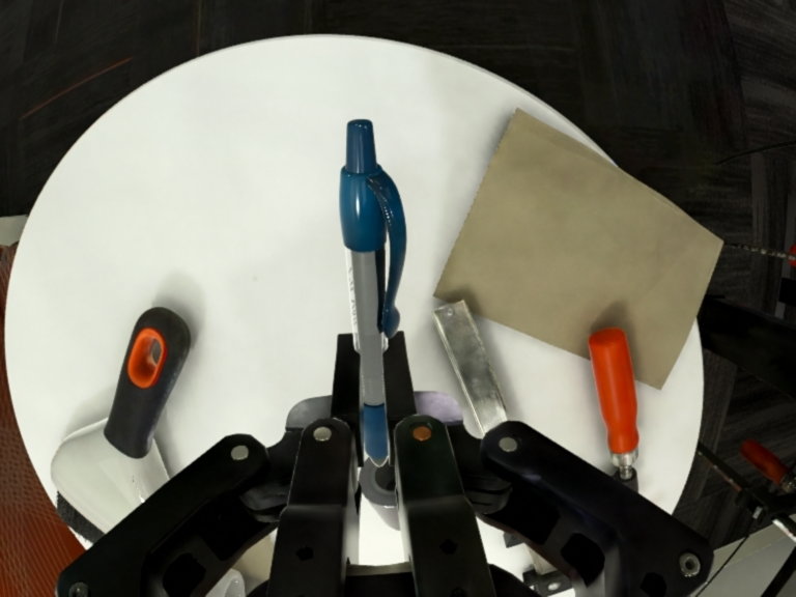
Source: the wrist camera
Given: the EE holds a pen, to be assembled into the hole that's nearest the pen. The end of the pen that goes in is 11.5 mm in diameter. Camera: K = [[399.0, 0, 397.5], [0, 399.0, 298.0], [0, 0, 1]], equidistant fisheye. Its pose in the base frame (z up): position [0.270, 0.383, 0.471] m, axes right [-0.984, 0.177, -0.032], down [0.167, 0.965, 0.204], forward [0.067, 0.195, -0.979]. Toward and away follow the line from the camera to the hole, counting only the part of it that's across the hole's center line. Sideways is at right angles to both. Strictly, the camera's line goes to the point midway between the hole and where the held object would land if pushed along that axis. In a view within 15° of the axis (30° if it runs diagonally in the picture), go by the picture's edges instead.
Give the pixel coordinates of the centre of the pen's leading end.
(379, 462)

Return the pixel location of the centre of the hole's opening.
(393, 474)

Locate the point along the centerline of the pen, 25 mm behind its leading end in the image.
(377, 436)

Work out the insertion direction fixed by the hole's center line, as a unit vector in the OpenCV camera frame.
[0.23, 0.78, 0.58]

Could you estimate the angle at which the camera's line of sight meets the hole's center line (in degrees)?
31.2°

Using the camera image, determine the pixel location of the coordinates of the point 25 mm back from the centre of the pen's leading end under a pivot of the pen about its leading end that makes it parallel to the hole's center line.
(362, 433)

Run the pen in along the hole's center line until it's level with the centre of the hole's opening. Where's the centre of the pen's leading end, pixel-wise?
(384, 471)

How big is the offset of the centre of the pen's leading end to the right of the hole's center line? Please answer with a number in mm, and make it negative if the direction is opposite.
-3

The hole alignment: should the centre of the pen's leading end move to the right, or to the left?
Right

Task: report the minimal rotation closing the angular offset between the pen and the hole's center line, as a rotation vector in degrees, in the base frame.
[5, 6, 12]

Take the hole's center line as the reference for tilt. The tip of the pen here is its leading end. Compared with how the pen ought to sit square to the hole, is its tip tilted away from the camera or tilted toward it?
Away from the camera

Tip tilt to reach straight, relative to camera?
10.0° toward the camera.

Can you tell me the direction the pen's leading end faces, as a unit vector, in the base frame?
[0.18, 0.85, -0.49]

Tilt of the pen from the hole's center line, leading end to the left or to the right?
Left

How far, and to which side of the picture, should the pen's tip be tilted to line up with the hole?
10.6° to the right

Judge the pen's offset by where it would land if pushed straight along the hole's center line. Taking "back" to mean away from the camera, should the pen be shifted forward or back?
forward

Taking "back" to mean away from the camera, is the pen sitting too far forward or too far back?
too far back

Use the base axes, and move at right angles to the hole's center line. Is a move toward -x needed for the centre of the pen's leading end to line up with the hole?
Yes

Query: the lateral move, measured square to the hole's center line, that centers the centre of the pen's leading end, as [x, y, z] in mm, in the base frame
[-4.1, 0.7, 2.2]

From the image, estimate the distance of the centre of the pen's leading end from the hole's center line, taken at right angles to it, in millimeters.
5 mm
